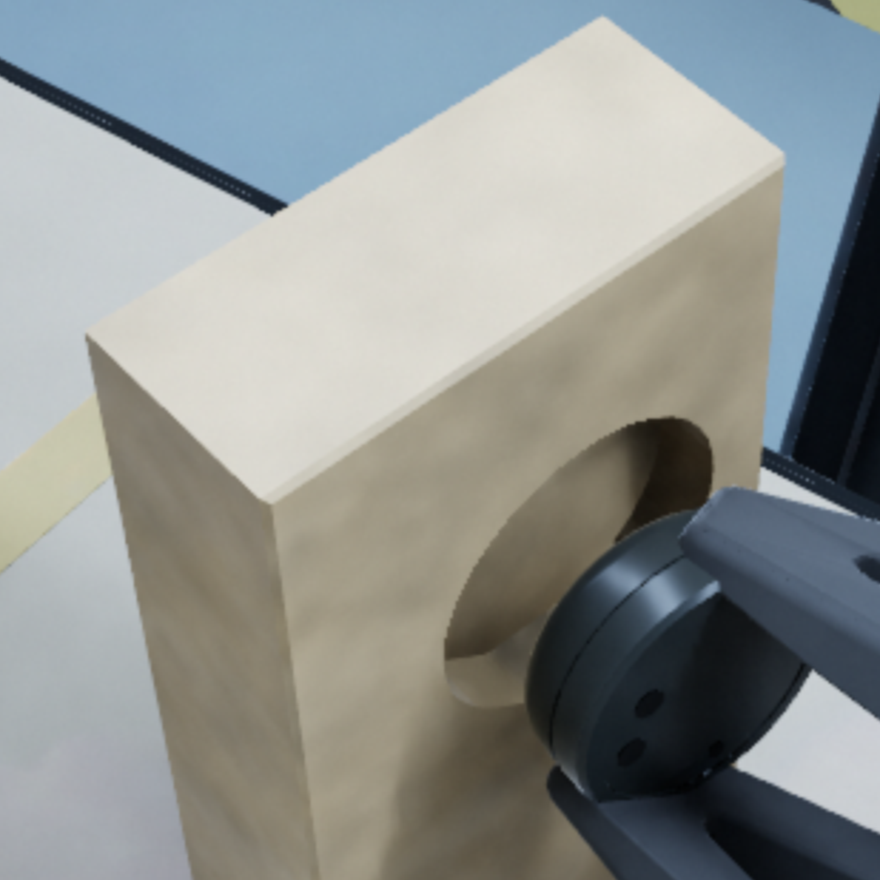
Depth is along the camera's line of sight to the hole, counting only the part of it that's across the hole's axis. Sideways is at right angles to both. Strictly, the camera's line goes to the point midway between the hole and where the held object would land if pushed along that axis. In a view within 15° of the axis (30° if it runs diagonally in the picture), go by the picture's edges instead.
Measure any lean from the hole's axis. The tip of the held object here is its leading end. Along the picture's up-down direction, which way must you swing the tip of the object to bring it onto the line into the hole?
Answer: Downward
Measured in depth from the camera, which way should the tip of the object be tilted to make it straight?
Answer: Toward the camera
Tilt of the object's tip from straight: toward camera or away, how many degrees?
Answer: Away, 5°
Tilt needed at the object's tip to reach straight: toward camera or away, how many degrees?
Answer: Toward, 5°
